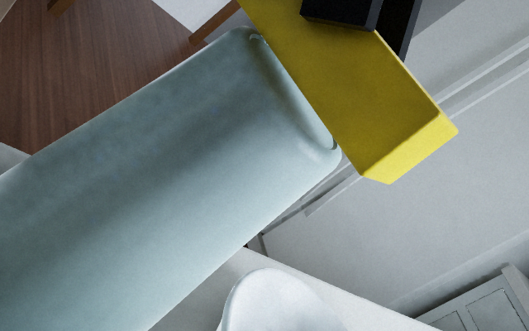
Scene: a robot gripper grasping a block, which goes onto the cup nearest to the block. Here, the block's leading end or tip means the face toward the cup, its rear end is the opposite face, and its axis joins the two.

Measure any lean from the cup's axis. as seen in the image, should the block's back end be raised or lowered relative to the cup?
it should be lowered.

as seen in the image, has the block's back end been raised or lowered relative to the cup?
it's been raised.

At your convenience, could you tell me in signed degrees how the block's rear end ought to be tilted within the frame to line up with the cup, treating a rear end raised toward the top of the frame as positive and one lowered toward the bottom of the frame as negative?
-5°

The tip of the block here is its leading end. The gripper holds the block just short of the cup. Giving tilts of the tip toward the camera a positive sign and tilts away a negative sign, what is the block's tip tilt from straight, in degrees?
+2°

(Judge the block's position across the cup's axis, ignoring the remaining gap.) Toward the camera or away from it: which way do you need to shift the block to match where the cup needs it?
Away
